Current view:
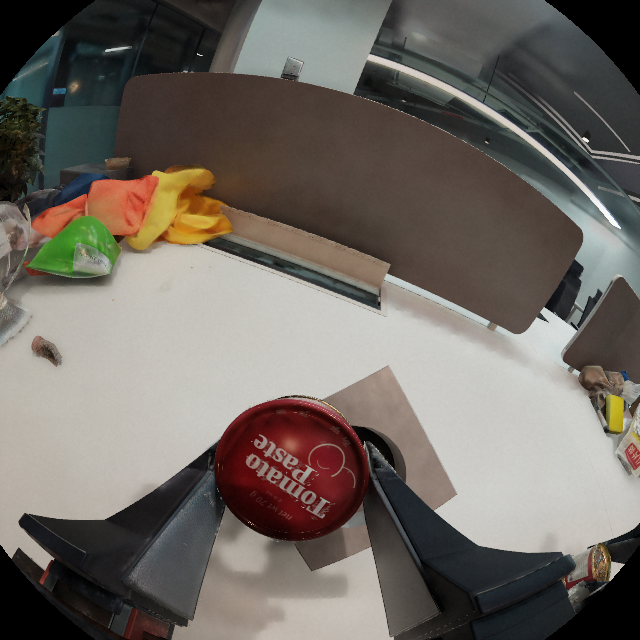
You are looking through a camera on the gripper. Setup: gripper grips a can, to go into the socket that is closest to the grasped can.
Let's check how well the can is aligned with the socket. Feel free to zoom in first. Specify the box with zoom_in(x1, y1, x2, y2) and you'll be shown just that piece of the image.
zoom_in(120, 290, 430, 600)
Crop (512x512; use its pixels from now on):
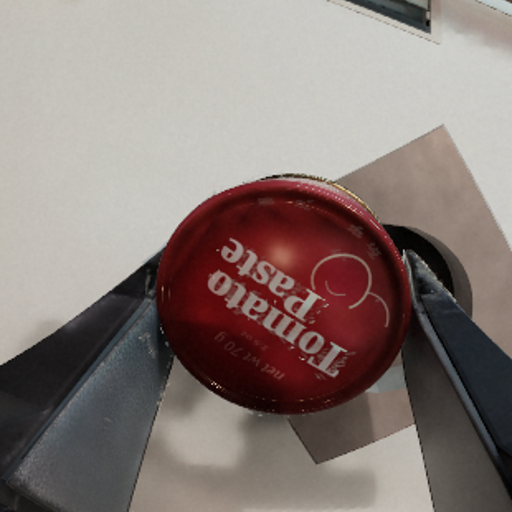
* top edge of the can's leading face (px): (294, 173)
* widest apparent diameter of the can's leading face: 194 px
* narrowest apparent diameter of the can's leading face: 180 px
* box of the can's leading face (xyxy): [200, 174, 391, 355]
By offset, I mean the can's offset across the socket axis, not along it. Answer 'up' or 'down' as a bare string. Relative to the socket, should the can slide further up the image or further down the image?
down
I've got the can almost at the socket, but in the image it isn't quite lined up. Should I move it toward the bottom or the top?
bottom
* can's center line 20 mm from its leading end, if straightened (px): (287, 277)
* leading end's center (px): (294, 268)
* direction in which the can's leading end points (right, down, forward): [0.00, 0.27, 0.96]
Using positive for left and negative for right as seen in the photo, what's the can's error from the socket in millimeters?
+27 mm
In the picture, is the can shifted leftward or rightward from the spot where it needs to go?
It's shifted leftward.
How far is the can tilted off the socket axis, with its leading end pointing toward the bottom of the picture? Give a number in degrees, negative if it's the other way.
-6
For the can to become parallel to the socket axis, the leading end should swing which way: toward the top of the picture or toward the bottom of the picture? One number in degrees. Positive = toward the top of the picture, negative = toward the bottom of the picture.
-6
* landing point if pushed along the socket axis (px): (298, 263)
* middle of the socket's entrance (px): (386, 311)
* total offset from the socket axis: 31 mm
